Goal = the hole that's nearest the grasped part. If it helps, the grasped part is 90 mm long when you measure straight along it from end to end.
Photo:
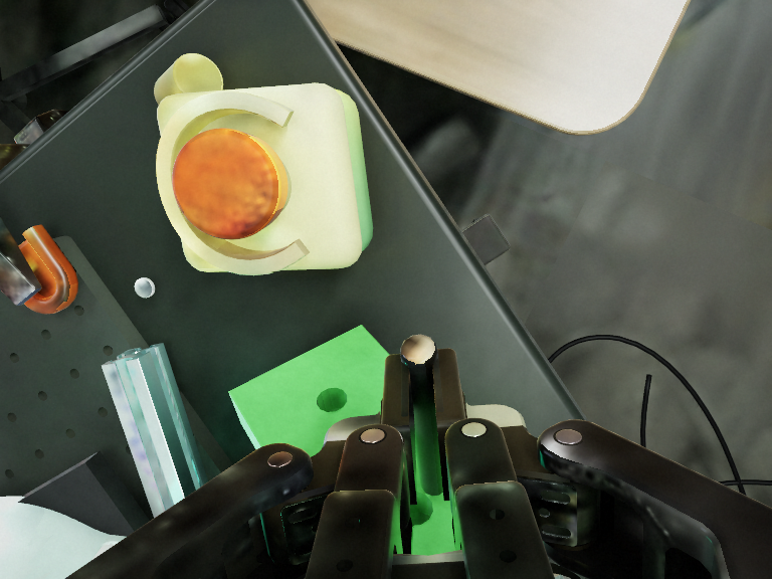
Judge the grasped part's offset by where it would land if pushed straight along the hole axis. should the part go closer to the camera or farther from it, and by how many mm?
closer to the camera, 5.1 mm

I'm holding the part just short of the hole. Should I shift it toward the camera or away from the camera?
I should shift it toward the camera.

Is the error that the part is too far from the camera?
Yes

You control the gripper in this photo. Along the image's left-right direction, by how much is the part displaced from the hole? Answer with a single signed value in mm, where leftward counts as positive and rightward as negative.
-8.0 mm

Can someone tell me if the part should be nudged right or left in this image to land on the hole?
It should be nudged left.

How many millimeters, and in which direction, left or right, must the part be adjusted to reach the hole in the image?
8.0 mm, left

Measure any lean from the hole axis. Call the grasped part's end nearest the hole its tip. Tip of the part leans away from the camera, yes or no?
Yes

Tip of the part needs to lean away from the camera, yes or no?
No

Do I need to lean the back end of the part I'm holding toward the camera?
No.
